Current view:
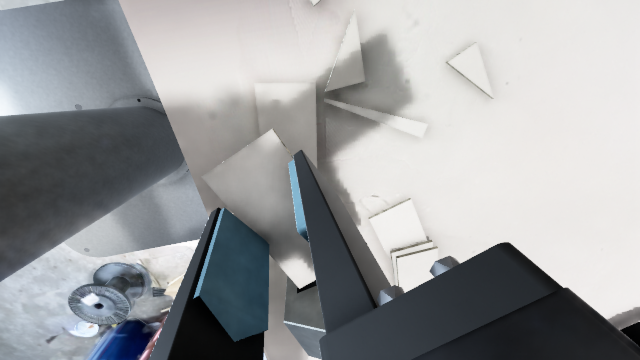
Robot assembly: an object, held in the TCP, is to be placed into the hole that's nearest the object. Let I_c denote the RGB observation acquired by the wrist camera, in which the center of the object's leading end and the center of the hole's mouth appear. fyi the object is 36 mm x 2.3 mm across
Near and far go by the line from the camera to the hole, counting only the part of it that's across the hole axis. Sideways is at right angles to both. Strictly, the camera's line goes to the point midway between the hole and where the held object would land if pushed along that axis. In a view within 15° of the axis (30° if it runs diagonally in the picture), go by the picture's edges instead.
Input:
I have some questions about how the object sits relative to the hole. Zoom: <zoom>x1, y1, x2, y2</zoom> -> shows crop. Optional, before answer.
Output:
<zoom>190, 60, 480, 350</zoom>
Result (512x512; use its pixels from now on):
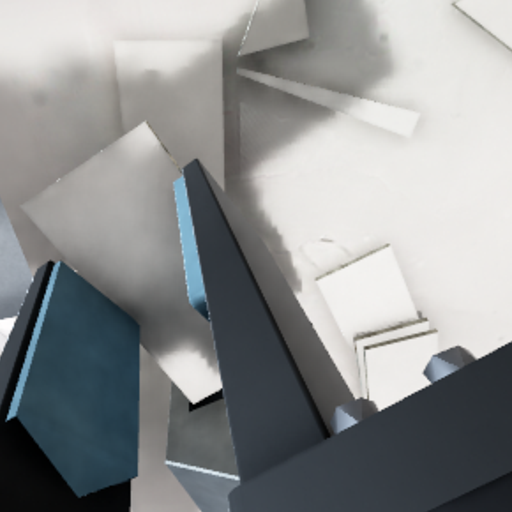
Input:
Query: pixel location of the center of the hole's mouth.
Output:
(244, 385)
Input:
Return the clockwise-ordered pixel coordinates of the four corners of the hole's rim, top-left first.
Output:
(188, 403), (300, 357), (303, 366), (188, 412)
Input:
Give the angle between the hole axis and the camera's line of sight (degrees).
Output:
47
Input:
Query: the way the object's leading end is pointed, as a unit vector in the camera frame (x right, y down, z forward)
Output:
[0.54, 0.79, 0.30]
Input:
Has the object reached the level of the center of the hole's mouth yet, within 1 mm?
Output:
No
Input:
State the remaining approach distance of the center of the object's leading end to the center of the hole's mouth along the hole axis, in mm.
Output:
7.0 mm
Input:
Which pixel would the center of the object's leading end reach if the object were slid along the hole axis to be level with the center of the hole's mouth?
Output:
(255, 388)
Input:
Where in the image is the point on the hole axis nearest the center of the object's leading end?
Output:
(235, 368)
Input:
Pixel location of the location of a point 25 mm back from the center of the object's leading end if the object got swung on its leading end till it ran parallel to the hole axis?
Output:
(208, 305)
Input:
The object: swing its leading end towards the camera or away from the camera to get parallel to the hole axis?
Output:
Away
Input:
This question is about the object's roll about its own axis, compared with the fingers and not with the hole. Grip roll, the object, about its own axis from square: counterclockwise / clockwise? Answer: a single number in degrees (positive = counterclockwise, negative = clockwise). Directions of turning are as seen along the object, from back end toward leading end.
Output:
1
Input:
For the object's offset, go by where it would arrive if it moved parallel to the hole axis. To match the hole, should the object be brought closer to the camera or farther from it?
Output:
Farther
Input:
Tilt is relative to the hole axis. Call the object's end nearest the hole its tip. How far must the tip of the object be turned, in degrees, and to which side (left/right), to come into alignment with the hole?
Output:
7 degrees, left
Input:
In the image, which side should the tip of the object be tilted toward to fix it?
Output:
Left
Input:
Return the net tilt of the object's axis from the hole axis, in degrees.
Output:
9
